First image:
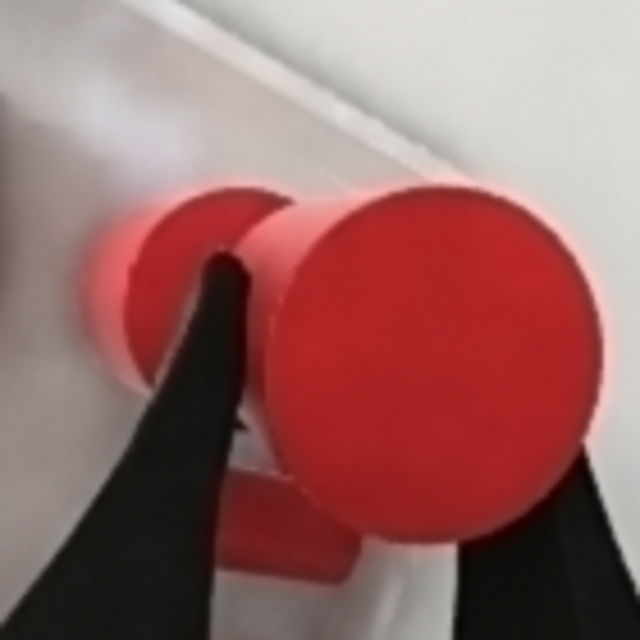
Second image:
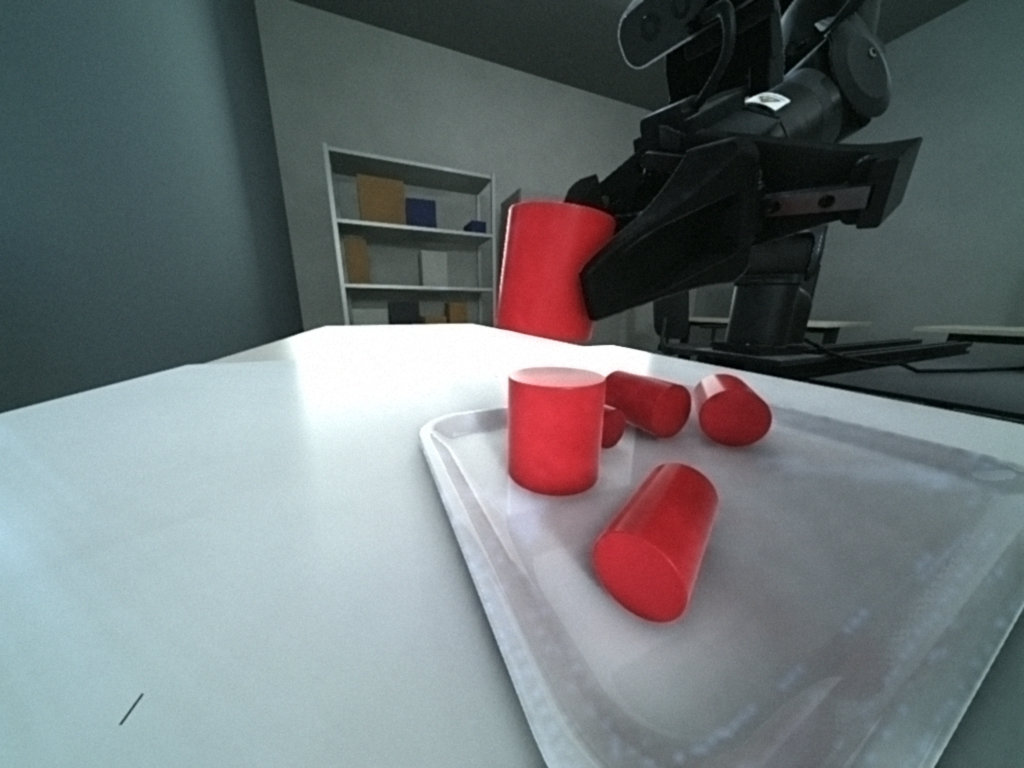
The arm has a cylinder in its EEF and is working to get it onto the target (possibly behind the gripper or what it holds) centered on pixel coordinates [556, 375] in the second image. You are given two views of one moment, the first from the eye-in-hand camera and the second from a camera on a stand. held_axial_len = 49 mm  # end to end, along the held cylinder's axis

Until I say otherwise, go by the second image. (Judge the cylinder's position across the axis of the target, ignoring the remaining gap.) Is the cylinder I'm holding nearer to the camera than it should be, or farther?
It's farther than it should be.
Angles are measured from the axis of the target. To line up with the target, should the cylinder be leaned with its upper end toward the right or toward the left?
Its upper end should be leaned toward the left.
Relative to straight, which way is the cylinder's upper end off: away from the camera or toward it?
Its upper end is off toward the camera.
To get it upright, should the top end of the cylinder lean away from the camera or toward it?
away
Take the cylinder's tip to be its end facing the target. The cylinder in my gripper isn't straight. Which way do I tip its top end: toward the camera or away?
Away from the camera.
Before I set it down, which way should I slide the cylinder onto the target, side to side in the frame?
Right
